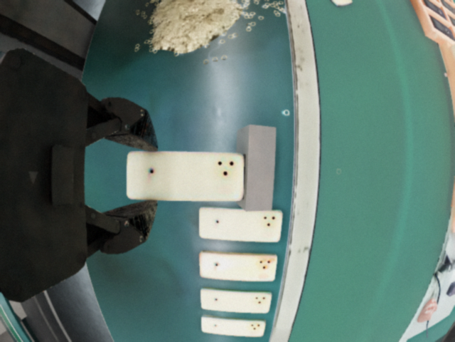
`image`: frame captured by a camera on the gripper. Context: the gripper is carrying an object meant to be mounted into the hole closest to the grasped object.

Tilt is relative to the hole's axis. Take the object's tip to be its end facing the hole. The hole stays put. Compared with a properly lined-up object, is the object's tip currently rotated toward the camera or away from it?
The tip is rotated 3.7° toward the camera.
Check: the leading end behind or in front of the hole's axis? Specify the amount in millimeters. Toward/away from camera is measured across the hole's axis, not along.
Unclear from this view: probably between 10 mm in front and 6 mm behind. A closer look or another angle would help.
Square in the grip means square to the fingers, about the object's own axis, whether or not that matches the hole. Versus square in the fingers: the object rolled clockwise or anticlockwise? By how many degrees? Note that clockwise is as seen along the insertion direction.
0.2° clockwise
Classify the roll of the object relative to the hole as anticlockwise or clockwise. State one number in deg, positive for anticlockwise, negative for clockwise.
5.2
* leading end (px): [243, 177]
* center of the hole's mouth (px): [243, 177]
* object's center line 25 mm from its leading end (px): [219, 176]
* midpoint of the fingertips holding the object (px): [154, 175]
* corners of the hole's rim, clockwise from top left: [243, 154], [245, 154], [243, 200], [241, 199]
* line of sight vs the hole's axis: 72.3°
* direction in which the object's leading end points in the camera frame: [0.99, 0.02, 0.16]
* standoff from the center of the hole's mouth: 3 mm
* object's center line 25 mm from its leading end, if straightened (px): [219, 176]
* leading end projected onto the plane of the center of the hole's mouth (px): [245, 177]
